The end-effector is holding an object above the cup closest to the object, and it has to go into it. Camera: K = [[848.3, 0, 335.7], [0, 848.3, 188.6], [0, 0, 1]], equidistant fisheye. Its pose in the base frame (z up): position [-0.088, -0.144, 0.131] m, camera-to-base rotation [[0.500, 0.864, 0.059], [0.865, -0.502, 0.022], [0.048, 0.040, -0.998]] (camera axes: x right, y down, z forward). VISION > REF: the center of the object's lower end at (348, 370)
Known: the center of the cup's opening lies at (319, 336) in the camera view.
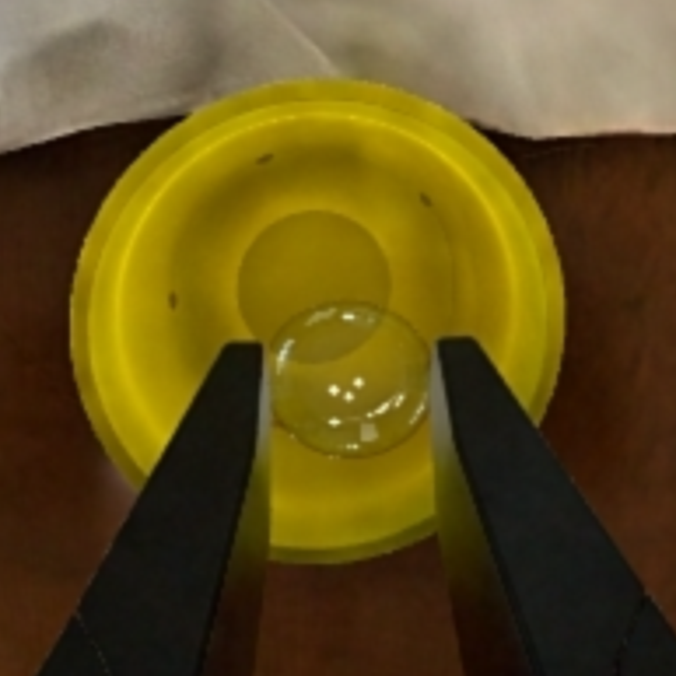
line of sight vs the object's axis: 25°
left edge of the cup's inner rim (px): (86, 334)
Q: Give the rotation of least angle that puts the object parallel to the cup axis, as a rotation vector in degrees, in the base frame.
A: [-4, -9, 0]
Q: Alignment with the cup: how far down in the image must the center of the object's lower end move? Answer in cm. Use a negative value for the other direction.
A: -0.3
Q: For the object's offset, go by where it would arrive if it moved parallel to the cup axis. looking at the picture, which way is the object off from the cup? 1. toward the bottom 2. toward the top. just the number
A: 1
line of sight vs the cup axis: 12°
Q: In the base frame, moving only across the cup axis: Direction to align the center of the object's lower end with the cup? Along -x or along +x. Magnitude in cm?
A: -x, 0.4 cm
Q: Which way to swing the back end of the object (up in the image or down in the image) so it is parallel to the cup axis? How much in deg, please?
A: up, 10°
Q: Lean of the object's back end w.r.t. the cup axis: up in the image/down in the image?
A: down
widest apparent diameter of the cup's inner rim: 461 px
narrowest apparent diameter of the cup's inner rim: 443 px
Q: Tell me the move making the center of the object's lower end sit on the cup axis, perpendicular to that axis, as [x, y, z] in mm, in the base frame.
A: [-4.3, -1.0, 0.0]
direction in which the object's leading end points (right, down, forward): [-0.07, -0.21, 0.98]
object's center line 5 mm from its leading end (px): (351, 390)
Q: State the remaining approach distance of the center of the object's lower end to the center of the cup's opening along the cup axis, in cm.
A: Can't tell exactly when looking along the axis: roughly 0 to 0.6 cm. A look from the side would settle it.
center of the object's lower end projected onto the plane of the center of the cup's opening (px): (346, 362)
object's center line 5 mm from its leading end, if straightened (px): (350, 382)
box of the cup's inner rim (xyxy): [89, 101, 547, 548]
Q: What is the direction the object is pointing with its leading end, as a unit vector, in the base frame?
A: [-0.16, 0.06, -0.99]
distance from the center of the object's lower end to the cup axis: 0.4 cm
